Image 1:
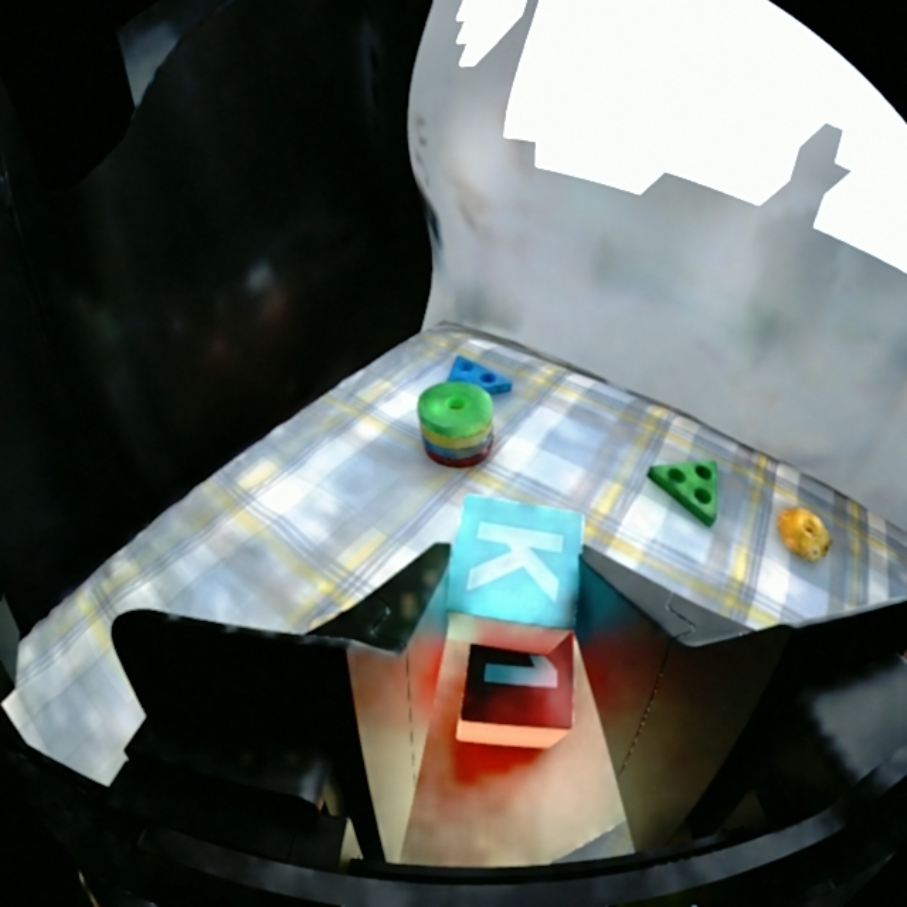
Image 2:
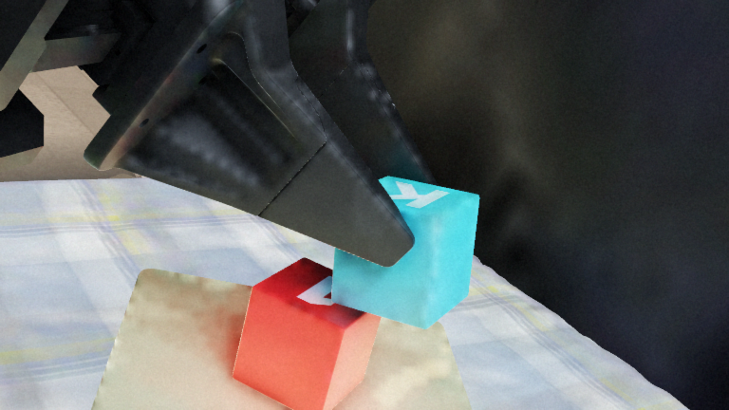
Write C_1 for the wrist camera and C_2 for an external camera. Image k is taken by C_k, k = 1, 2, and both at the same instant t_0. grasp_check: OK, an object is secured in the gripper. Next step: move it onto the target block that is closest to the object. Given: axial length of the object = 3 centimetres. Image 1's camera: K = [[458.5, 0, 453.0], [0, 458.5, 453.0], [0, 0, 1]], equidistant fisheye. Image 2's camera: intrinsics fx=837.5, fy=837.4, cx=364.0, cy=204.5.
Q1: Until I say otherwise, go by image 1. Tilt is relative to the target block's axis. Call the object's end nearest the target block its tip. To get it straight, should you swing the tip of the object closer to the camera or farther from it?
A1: closer
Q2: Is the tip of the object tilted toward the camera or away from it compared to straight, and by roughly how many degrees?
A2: Away from the camera, 10°
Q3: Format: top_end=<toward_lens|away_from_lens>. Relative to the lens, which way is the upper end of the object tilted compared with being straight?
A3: top_end=toward_lens
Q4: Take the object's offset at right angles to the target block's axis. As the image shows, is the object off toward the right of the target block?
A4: No
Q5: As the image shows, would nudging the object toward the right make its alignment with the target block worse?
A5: No
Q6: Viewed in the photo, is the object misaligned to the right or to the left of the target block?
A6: Left
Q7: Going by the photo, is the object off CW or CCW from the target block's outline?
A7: It's off 4° CW.
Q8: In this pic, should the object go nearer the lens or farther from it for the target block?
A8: Nearer
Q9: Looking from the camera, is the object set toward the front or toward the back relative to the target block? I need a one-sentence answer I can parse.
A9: It is set toward the back.
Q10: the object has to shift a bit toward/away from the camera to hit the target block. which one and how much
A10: toward, 19 mm
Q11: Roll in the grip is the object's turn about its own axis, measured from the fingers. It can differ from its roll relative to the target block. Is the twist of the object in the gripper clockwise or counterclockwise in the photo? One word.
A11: clockwise
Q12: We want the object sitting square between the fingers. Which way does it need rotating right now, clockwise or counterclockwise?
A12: It needs rotating counterclockwise, by 10°.
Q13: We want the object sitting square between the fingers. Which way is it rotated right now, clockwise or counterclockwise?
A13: Right now it's rotated clockwise, by 10°.
